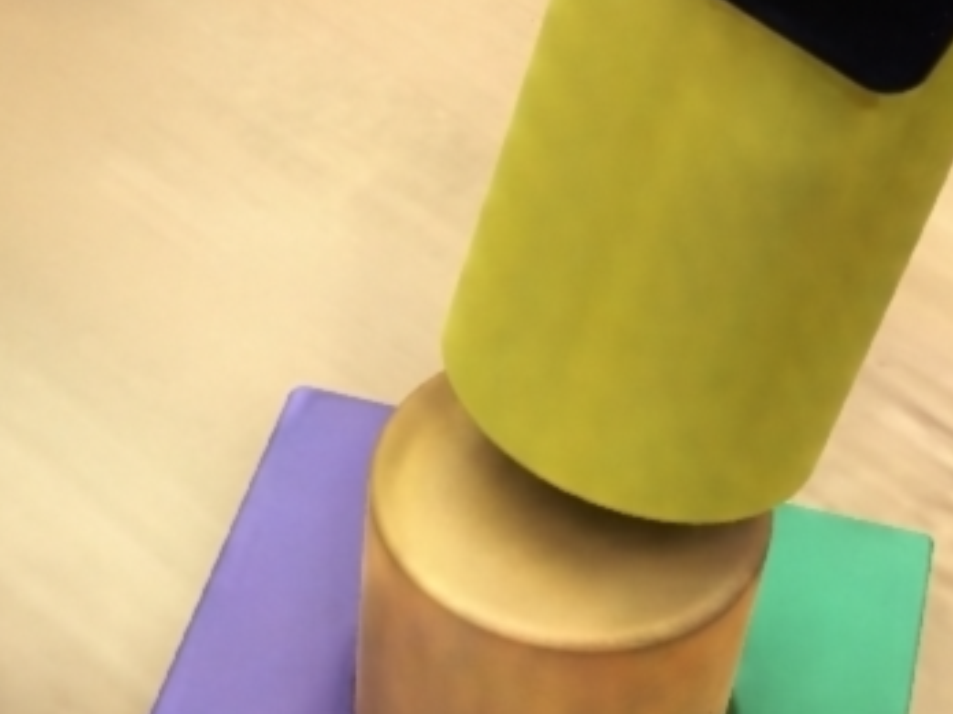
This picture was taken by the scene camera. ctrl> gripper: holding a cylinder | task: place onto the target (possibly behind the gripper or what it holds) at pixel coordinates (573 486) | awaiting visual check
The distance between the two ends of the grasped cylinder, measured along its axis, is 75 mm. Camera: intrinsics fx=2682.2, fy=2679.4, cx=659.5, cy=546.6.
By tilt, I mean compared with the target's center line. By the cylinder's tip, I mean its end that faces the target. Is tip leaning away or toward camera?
toward
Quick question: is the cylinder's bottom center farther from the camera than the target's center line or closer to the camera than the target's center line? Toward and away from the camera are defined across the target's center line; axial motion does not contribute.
farther
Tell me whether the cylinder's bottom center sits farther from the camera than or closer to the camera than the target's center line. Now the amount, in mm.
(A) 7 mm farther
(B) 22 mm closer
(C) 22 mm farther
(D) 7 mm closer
A
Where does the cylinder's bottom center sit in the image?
[631, 391]
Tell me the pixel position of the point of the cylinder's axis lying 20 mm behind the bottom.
[696, 226]
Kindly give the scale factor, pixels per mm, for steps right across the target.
10.4
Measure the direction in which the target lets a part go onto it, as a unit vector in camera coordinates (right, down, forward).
[-0.13, 0.63, 0.77]
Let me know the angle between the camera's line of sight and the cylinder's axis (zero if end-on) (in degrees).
55
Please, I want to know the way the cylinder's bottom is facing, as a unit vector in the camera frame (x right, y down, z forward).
[-0.31, 0.72, 0.62]
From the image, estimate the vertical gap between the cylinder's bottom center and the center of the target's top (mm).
7
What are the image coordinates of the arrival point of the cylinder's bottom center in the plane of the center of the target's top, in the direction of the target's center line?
[622, 440]
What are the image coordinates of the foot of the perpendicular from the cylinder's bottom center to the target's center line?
[581, 437]
